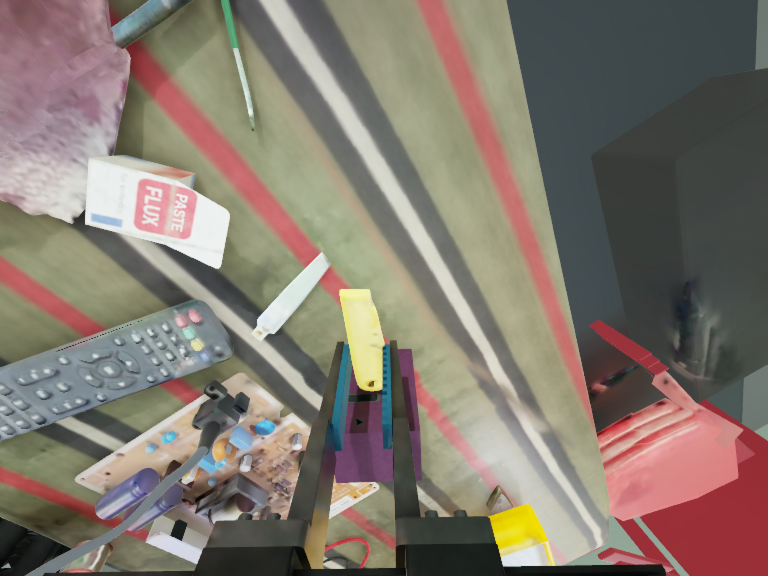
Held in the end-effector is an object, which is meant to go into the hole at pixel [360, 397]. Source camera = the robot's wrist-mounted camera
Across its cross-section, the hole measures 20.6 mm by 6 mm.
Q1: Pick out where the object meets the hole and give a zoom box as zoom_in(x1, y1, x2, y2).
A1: zoom_in(300, 260, 470, 430)
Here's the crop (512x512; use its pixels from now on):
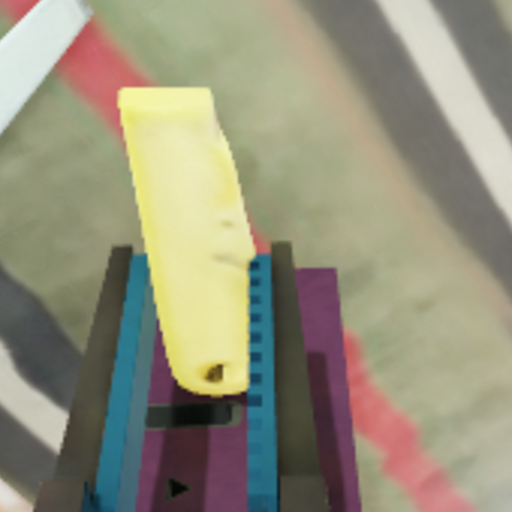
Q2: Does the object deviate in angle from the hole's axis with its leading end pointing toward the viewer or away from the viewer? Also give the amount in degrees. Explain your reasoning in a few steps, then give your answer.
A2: If it were straight, the object would be seen about 46° from end-on
It's seen about 27° from end-on
Its tail end leans 46 - 27 = 19° toward the viewer, so its leading end points away from the viewer
=> away, 19°
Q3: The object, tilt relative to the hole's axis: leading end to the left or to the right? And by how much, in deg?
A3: right, 2°
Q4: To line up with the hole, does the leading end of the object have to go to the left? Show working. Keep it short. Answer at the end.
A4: Leading end at x=221, y=388, hole at x=183, y=415
Gap along the axis ≈ 6.5 mm
Pushed straight in, it lands at x=224, y=411
Its miss has a component of 41.2 px to the right
Scale that way ≈ 4.78 px/mm
Offset = 41.2 / 4.78 = 8.6 mm
=> yes
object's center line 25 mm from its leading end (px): x=210, y=326
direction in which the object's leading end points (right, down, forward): [0.06, 0.69, 0.72]
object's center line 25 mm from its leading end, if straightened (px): x=210, y=291
